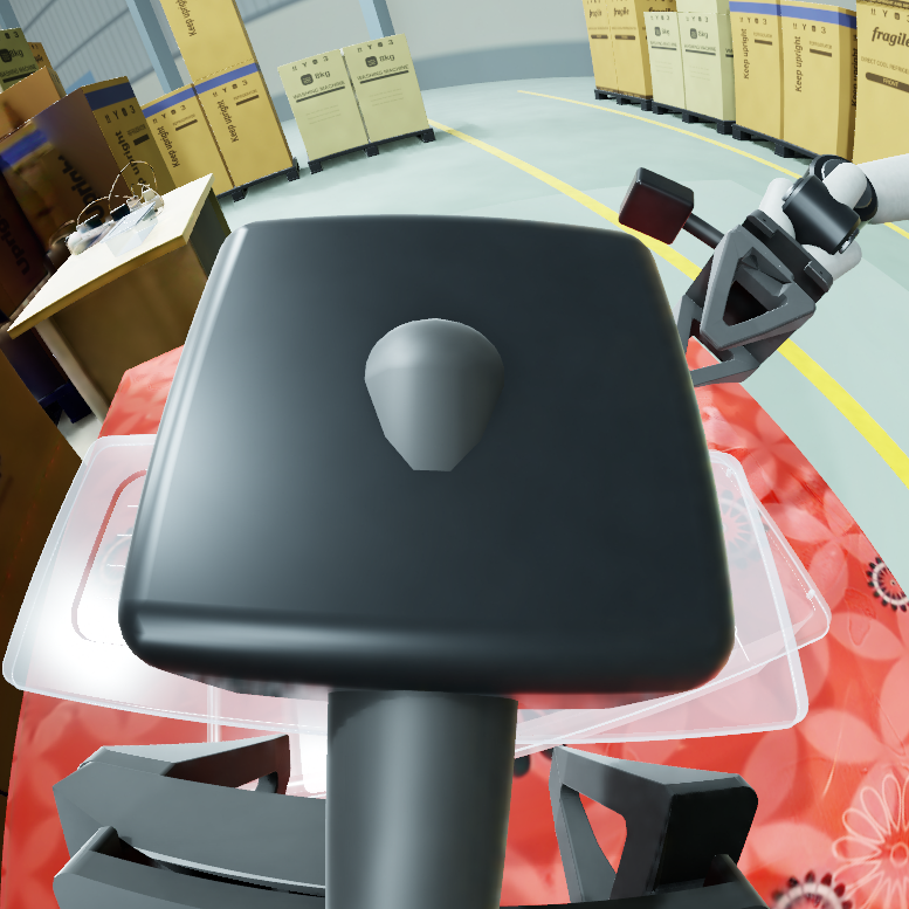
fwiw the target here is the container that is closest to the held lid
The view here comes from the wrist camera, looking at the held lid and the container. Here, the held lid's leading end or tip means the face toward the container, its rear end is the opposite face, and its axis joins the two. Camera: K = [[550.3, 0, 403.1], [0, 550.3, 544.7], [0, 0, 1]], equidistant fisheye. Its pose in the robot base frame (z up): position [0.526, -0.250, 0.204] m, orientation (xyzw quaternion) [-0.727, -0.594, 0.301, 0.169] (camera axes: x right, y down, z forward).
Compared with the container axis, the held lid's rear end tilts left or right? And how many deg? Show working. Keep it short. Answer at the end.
Leading end at [399, 569]
10 mm back along its center line: [398, 554]
If it were straight, that would be at [391, 551]
The difference has a component of 5.7 px right
At about 3.05 px/mm, that's 5.7 / 3.05 = 1.9 mm
Its rear end leans asin(1.9 / 10) = 11° that way, so its leading end points left
So: right, 11 degrees
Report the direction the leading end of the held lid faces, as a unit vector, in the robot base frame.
[-0.13, -0.20, -0.97]
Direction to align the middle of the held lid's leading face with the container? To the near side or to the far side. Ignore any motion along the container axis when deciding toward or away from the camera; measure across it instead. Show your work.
Leading end at [399, 569], container at [502, 612]
Gap along the axis ≈ 53.3 mm
Pushed straight on, it lands at [430, 641]
Its miss has a component of 7.0 px to the near side
Scale that way ≈ 2.05 px/mm
Offset = 7.0 / 2.05 = 3.4 mm
So: far side
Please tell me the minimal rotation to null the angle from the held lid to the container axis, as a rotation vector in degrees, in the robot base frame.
[11, -7, 0]
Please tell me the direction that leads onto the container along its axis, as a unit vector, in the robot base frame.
[0.00, 0.00, -1.00]
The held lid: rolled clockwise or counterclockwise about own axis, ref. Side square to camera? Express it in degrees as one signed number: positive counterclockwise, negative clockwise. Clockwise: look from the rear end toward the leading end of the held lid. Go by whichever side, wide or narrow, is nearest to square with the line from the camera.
-7
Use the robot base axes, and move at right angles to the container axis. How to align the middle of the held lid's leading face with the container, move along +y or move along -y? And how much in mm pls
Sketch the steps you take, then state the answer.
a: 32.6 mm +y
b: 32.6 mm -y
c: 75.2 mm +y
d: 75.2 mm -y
Move right ≈ 32.8 mm, along [-0.07, 1.00, 0.00]
Move to the far side ≈ 3.4 mm, along [-1.00, -0.07, 0.00]
y: 32.8 × 1.0 + 3.4 × -0.07 = 32.6 mm
So: a
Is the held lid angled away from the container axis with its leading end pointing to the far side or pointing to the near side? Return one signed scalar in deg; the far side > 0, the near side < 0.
+8
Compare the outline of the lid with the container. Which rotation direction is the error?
Clockwise
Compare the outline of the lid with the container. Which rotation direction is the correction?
Counterclockwise
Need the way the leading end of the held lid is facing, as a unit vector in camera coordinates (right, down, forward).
[0.03, 0.54, 0.84]
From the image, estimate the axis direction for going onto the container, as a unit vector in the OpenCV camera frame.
[0.24, 0.60, 0.76]
